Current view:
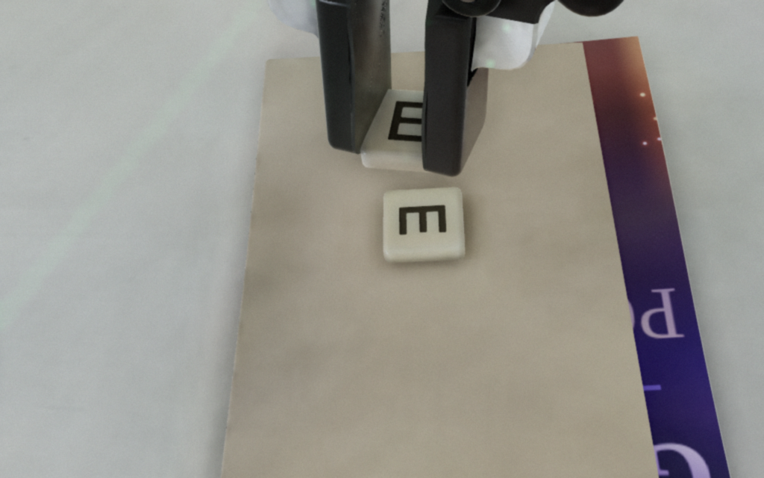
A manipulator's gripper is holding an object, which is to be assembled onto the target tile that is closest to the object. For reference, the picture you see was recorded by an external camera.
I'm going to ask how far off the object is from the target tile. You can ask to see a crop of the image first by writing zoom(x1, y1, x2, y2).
zoom(300, 80, 540, 320)
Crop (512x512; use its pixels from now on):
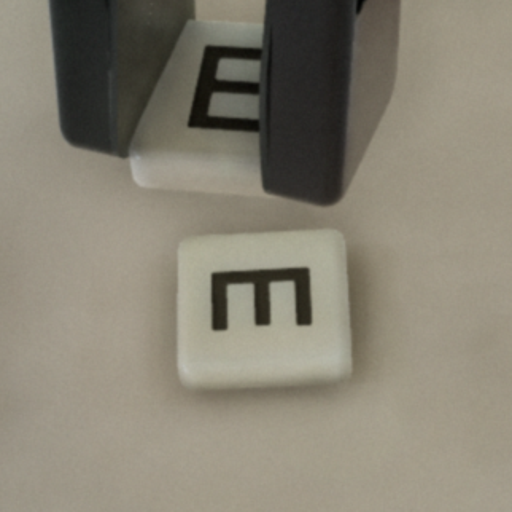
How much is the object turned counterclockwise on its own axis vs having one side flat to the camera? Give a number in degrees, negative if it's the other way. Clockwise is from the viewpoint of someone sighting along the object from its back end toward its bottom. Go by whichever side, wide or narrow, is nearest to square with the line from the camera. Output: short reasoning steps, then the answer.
Across its bottom, its midline runs from (147, 115) to (331, 128)
Square to the camera, that would run from (145, 132) to (332, 111)
So it's rolled about 14° clockwise
So: -14
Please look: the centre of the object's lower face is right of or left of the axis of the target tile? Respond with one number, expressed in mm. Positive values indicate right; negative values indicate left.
-0.7
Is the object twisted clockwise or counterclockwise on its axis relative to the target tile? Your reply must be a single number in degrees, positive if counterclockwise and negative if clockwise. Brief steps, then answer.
Across its bottom, its midline runs from (147, 115) to (331, 128)
Matched to the target tile, that would run from (145, 127) to (332, 116)
So it's rolled about 10° clockwise
So: -10
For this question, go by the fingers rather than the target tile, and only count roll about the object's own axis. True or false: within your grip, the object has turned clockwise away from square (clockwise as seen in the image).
False
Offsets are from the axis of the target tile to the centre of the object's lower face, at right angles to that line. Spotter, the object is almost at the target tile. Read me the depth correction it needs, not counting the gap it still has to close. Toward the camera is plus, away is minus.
+3.9 mm
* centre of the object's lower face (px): (238, 122)
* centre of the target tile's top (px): (262, 296)
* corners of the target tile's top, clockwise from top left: (176, 232), (344, 223), (352, 364), (176, 372)
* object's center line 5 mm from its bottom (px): (235, 89)
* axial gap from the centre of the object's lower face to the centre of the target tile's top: 25.3 mm
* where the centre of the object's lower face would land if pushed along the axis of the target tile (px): (253, 269)
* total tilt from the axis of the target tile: 0°
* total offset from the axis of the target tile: 4.0 mm
